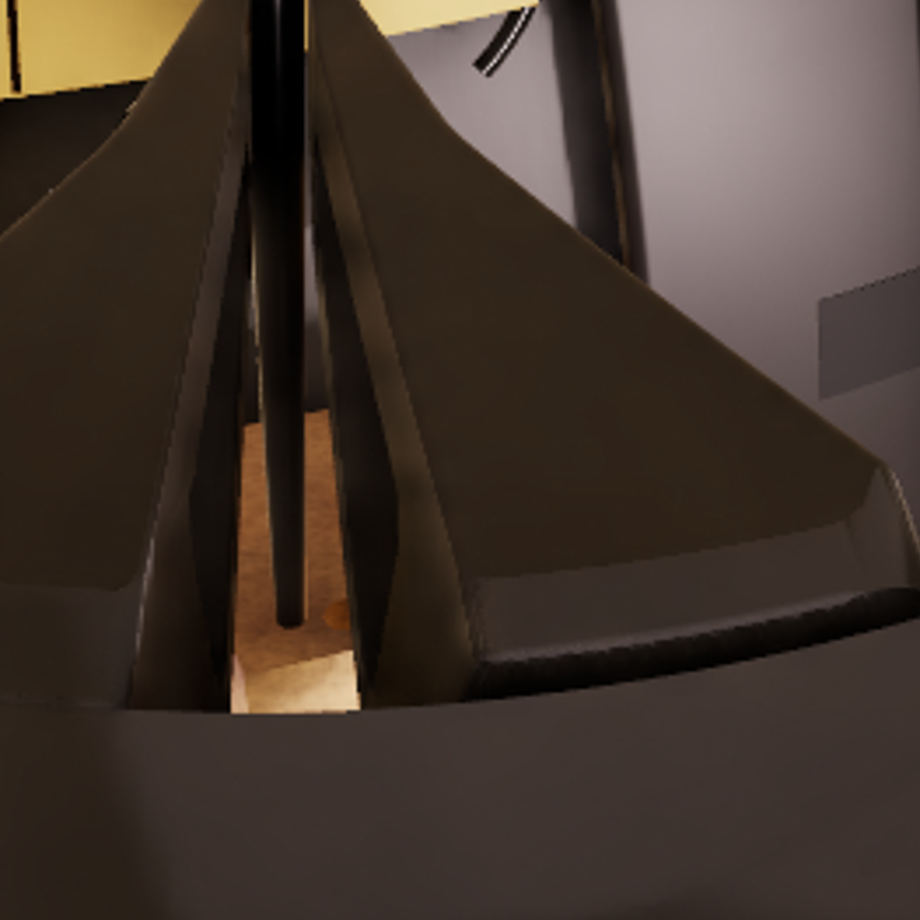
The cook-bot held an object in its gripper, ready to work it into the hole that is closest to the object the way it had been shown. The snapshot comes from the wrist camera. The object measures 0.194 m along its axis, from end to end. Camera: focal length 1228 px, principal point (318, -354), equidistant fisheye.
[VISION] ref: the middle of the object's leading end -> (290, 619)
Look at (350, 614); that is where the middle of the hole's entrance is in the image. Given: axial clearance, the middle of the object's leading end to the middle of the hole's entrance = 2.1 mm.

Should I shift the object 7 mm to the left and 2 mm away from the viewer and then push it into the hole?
No. That move goes the wrong way. Swing the object's rear end 4° to the left and 3° away from the viewer, pivoting on its leading end. Move the object 7 mm to the right and 2 mm away from the viewer. Then push it straight in.
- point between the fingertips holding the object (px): (279, 24)
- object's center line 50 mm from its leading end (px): (283, 260)
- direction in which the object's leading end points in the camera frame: [0.01, 1.00, -0.03]
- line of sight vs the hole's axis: 49°
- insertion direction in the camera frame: [0.08, 0.99, -0.08]
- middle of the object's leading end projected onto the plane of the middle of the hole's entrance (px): (292, 631)
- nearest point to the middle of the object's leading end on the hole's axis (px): (348, 601)
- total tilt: 5°
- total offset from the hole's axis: 7 mm
